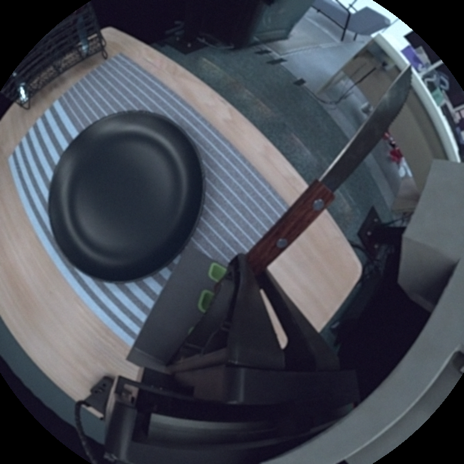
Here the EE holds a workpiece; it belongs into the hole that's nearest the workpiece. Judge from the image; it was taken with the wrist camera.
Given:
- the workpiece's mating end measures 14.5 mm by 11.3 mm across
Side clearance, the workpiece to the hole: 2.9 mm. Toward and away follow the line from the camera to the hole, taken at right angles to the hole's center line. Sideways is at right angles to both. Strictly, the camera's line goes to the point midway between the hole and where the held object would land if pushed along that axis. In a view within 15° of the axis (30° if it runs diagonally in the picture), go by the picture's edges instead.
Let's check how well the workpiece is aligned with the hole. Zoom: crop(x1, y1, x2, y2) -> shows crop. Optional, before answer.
crop(180, 240, 280, 340)
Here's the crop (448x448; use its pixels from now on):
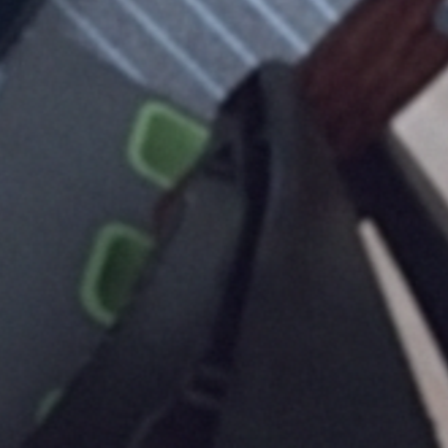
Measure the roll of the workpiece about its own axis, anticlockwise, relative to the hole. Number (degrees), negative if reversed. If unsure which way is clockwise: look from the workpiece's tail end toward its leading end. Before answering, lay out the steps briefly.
Across its leading end, its midline runs from (148, 228) to (222, 251)
Matched to the hole, that would run from (149, 220) to (222, 259)
So it's rolled about 13° anticlockwise
Answer: 13
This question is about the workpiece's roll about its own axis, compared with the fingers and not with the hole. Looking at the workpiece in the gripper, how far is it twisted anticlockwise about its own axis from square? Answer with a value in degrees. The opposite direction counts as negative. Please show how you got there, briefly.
Across its leading end, its midline runs from (148, 228) to (222, 251)
Square in the fingers, that would run from (148, 224) to (222, 254)
So it's rolled about 5° anticlockwise
Answer: 5
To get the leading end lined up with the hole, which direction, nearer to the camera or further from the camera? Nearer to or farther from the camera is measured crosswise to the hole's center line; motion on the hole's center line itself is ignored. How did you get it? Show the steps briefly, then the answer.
Leading end at (186, 240), hole at (156, 292)
Gap along the axis ≈ 6.5 mm
Pushed straight in, it lands at (166, 259)
Its miss has a component of 30.3 px further from the camera
Scale that way ≈ 4.3 px/mm
Offset = 30.3 / 4.3 = 7.0 mm
Answer: Nearer
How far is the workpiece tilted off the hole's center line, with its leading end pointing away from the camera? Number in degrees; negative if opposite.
4
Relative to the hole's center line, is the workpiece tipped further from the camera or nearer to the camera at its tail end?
Nearer
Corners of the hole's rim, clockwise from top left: (113, 227), (216, 281), (202, 359), (89, 304)
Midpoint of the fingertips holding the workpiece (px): (302, 108)
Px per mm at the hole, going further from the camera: 4.5
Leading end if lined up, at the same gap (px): (177, 273)
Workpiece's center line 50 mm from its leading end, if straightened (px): (382, 35)
